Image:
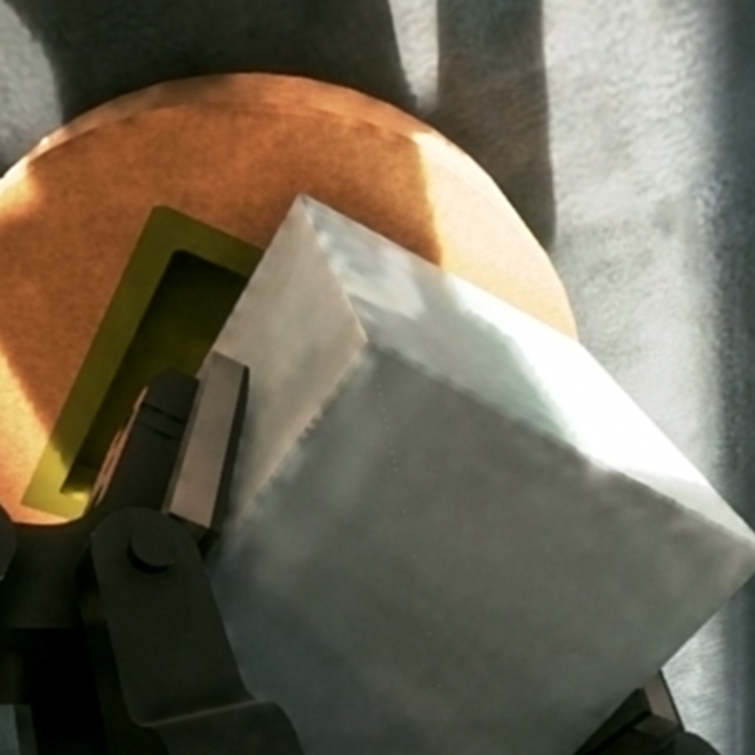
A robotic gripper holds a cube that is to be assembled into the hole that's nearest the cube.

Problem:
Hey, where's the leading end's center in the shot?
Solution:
(362, 403)
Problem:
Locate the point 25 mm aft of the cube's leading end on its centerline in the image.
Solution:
(374, 469)
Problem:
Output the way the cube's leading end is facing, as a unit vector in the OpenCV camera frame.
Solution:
[-0.10, -0.40, 0.91]
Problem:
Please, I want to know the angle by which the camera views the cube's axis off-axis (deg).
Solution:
30
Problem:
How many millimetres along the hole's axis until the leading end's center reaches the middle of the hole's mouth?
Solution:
13.4 mm
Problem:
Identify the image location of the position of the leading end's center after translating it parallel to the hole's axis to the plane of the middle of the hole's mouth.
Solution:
(357, 370)
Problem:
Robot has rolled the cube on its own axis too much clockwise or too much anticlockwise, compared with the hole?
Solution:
clockwise
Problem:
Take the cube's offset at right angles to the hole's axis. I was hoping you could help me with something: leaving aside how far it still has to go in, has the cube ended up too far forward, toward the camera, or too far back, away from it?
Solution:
forward
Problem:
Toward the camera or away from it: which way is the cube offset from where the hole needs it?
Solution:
Toward
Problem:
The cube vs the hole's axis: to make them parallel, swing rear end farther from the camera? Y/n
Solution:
yes
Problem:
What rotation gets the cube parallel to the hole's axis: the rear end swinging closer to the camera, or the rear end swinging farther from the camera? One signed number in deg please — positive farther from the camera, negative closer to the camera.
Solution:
6
